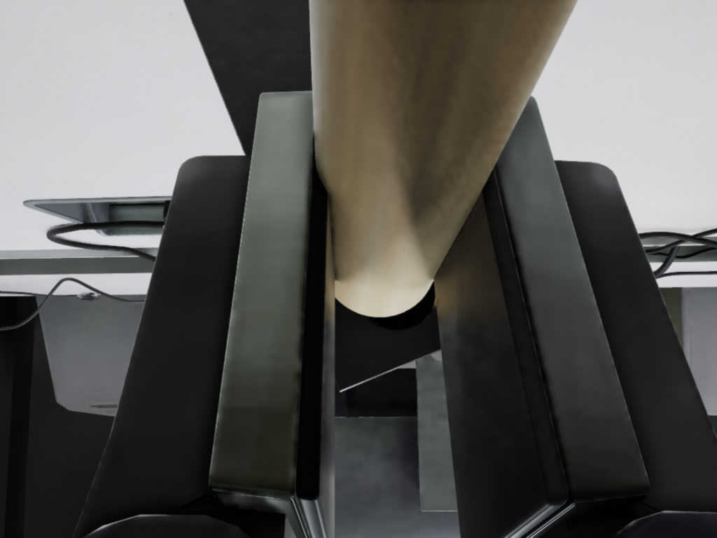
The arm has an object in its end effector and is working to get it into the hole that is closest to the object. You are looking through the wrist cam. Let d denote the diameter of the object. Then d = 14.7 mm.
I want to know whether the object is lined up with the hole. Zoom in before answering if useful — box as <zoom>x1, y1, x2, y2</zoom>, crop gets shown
<zoom>200, 0, 590, 390</zoom>
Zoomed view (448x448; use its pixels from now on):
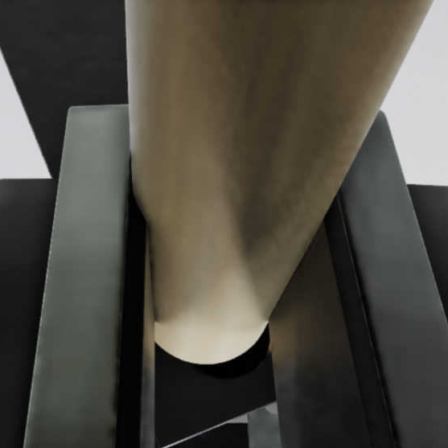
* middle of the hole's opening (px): (223, 324)
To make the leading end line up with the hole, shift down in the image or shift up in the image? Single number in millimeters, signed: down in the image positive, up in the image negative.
1
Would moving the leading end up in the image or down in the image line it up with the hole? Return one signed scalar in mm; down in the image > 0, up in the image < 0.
1
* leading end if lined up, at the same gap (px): (219, 307)
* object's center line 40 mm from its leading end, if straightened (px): (168, 207)
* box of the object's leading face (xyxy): [139, 238, 270, 364]
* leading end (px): (205, 299)
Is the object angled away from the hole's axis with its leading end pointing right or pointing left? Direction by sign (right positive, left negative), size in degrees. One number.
-6
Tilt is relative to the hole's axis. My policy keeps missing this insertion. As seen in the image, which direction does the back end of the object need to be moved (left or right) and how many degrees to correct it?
Left, 6 degrees
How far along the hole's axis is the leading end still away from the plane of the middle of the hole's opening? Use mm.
Unclear from nearly end-on: probably 16 to 27 mm. A look from the side would settle it.
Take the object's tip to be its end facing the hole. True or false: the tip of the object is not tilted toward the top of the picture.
True
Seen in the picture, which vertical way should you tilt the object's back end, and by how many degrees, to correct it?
Down, 10°
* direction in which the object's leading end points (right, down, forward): [-0.03, 0.27, 0.96]
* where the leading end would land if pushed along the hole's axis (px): (212, 318)
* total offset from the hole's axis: 2 mm
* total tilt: 12°
